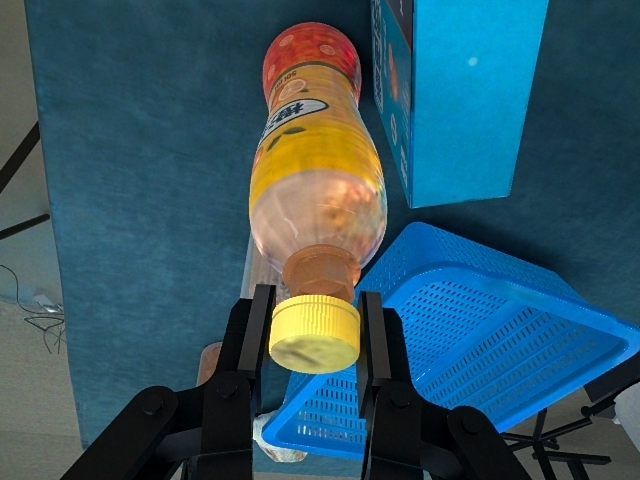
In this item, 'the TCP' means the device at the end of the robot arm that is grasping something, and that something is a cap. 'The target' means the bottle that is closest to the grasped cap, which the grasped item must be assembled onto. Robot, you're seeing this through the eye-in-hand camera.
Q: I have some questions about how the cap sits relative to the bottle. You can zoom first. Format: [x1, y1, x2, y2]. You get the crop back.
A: [220, 220, 400, 400]
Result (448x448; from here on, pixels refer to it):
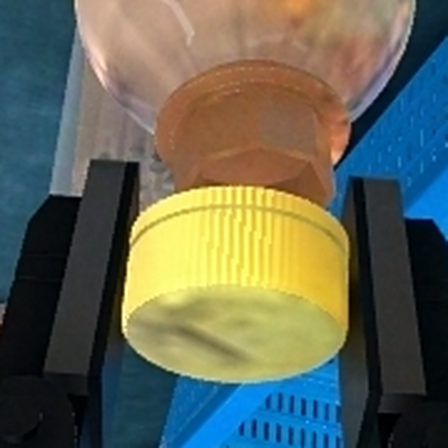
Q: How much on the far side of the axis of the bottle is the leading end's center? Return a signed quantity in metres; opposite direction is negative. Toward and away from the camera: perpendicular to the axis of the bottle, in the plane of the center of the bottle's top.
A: -0.0093
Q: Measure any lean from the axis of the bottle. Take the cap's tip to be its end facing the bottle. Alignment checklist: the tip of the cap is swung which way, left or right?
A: right
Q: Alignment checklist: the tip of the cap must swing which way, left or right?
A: left
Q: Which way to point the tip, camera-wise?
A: Away from the camera.
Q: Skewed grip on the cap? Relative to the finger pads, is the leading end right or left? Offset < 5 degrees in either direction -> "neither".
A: neither
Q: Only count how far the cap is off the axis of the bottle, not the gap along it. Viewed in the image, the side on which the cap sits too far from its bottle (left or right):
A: Left
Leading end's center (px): (239, 245)
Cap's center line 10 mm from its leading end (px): (236, 311)
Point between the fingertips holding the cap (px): (238, 244)
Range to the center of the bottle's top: 17.4 cm
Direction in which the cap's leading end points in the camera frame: [0.03, -0.76, 0.64]
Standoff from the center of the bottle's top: 0.0159 m
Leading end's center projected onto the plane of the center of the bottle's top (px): (234, 157)
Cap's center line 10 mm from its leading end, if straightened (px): (242, 306)
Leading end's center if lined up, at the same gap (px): (262, 282)
